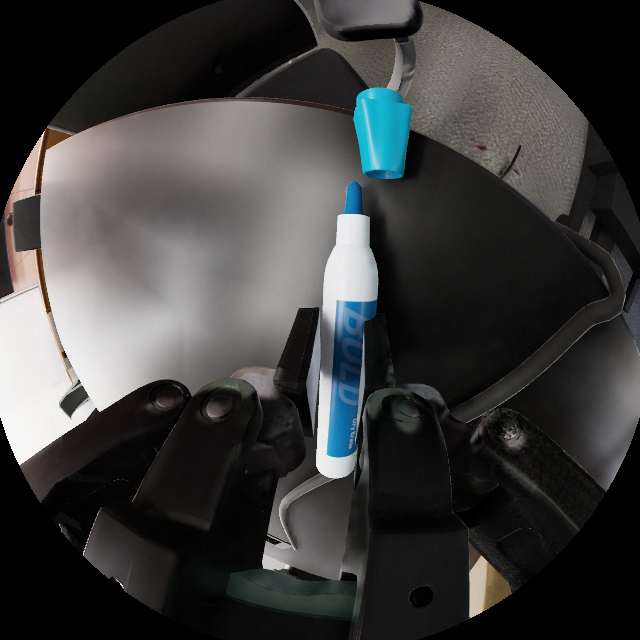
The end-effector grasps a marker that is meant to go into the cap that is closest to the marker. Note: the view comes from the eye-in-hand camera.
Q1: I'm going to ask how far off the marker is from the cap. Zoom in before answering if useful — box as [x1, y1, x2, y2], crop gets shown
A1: [270, 160, 430, 320]
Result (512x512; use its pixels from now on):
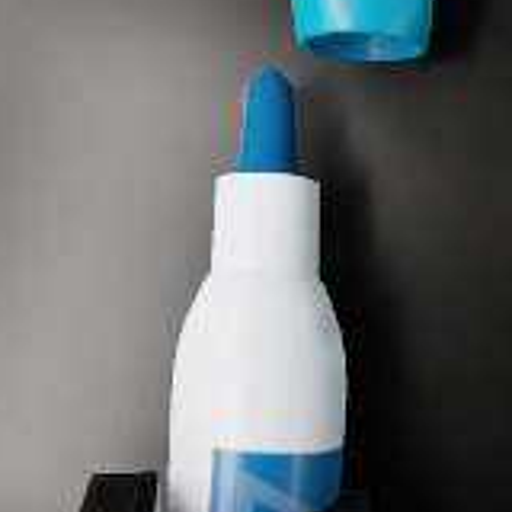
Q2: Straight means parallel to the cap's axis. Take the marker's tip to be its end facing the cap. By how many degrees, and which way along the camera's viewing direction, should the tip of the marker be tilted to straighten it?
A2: 7.2° toward the camera
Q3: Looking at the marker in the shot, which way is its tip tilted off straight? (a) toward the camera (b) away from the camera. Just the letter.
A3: b
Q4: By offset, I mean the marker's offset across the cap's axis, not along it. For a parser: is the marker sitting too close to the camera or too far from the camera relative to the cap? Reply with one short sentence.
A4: It is too far from the camera.
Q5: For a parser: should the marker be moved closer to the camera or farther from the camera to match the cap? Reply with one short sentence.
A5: It should be moved closer to the camera.
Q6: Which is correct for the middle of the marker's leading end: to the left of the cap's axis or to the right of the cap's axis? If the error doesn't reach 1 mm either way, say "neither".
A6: Left
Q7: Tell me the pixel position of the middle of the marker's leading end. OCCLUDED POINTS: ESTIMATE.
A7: [270, 70]
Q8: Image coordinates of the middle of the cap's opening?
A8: [362, 47]
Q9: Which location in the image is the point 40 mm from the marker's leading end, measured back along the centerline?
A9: [255, 460]
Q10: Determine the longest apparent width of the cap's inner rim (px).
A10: 115 px
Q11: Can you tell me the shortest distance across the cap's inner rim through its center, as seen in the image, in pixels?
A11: 26 px
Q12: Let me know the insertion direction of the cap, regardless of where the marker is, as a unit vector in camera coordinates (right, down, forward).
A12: [0.00, -0.92, -0.38]
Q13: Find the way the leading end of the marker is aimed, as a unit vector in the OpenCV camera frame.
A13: [0.03, -0.96, -0.26]
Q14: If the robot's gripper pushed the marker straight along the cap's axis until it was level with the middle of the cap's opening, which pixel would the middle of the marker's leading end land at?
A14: [270, 51]
